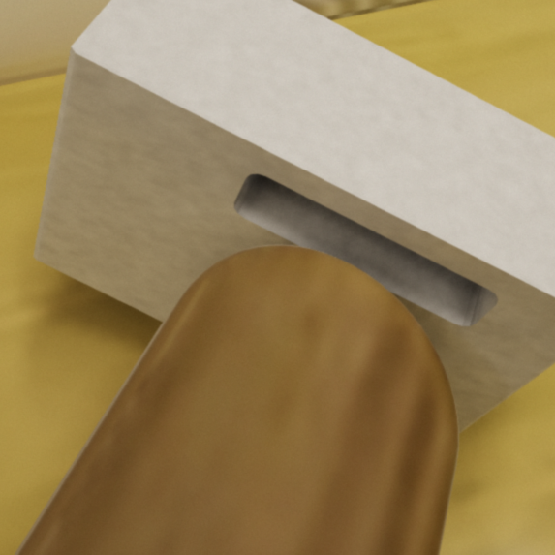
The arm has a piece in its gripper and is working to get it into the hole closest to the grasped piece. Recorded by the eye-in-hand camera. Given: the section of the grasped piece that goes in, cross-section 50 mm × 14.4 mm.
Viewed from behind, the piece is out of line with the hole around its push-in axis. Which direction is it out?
Clockwise
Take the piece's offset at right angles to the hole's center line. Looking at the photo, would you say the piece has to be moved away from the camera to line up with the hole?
No
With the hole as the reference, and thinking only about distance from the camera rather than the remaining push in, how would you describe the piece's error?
Further from the camera than the target
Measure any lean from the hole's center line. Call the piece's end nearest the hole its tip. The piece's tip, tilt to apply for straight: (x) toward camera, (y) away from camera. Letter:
x
